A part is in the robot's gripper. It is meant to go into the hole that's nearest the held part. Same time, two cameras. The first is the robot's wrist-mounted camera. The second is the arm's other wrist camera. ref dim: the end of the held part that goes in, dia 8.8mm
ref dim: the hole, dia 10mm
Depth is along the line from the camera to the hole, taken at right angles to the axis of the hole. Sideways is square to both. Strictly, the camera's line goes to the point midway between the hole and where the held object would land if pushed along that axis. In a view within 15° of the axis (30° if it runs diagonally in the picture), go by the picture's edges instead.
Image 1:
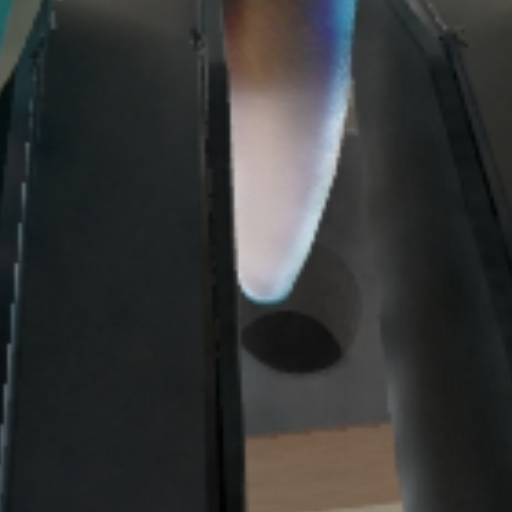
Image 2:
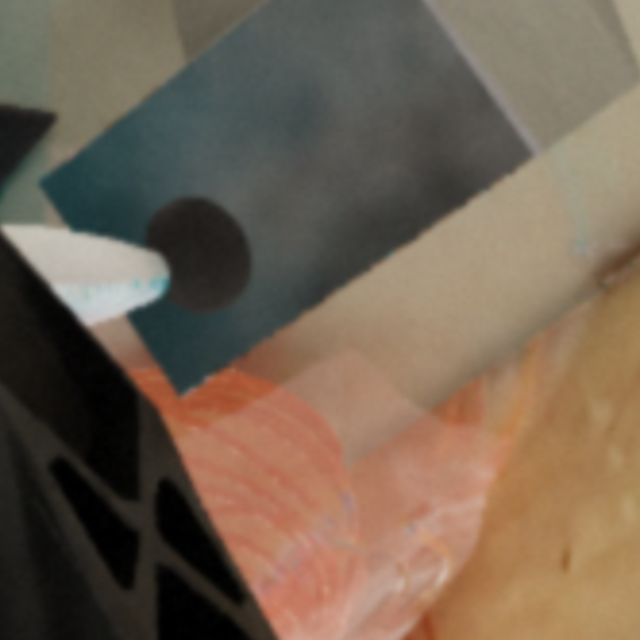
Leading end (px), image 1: (265, 285)
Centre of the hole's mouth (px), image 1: (295, 304)
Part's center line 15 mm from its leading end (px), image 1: (273, 168)
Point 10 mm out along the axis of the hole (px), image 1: (300, 264)
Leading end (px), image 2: (153, 274)
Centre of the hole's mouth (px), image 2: (197, 255)
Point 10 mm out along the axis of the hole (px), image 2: (142, 286)
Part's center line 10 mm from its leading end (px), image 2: (85, 279)
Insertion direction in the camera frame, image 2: [0.49, -0.14, 0.86]
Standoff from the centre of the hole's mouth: 3.9 mm
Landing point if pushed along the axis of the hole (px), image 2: (174, 263)
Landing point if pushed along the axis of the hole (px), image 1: (264, 300)
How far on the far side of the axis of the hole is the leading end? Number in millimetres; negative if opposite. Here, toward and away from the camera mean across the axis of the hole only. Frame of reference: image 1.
0.0
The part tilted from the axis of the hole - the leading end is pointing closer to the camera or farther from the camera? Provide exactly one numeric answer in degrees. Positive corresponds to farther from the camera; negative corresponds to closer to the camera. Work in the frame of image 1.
-13.5
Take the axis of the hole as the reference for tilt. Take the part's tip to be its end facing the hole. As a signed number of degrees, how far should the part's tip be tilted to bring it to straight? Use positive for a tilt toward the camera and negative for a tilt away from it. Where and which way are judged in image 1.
-13.5°
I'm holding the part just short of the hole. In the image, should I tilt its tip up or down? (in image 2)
Up
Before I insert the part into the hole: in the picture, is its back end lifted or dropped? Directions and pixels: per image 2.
Lifted
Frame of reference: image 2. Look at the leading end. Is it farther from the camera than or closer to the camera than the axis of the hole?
Farther
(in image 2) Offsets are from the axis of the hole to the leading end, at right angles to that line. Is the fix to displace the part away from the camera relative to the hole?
No
